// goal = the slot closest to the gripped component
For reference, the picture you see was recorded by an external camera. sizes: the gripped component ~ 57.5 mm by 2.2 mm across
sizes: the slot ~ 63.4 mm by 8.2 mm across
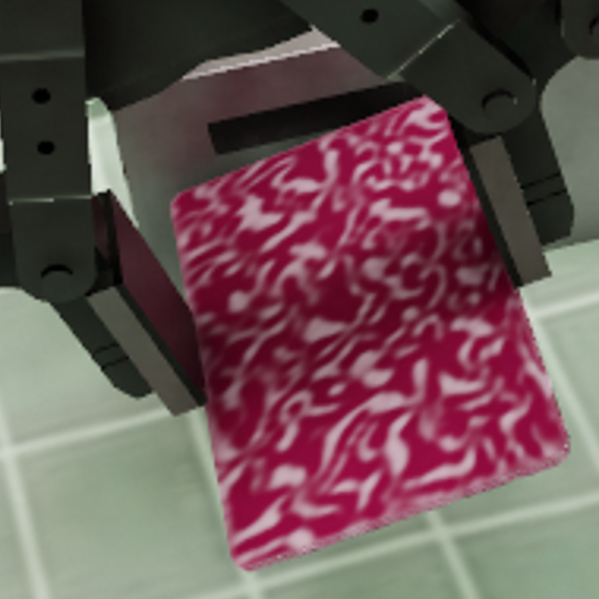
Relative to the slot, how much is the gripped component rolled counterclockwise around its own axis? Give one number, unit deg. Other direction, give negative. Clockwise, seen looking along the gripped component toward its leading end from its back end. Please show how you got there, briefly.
Across its leading end, its midline runs from (176, 194) to (445, 88)
Matched to the slot, that would run from (165, 167) to (451, 117)
So it's rolled about 15° counterclockwise
=> 15
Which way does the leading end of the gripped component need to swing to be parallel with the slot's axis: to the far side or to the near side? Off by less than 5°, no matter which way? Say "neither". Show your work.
If it were straight, the gripped component would be seen about 42° from end-on
It's seen about 43° from end-on
Its back end leans 43 - 42 = 1° to the far side, so its leading end points to the near side
=> neither
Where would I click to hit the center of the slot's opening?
(371, 104)
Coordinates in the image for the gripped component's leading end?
(309, 142)
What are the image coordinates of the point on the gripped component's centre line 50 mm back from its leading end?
(358, 336)
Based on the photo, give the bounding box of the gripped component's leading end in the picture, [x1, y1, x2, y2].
[173, 84, 446, 198]
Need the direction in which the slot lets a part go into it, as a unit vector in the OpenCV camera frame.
[-0.24, -0.73, 0.64]
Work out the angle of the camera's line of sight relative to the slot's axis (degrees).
41°
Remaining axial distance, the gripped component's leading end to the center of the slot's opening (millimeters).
3.2 mm
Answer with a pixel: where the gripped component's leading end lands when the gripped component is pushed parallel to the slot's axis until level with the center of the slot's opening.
(305, 131)
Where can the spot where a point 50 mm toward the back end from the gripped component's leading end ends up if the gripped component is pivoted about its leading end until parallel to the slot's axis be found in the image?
(377, 326)
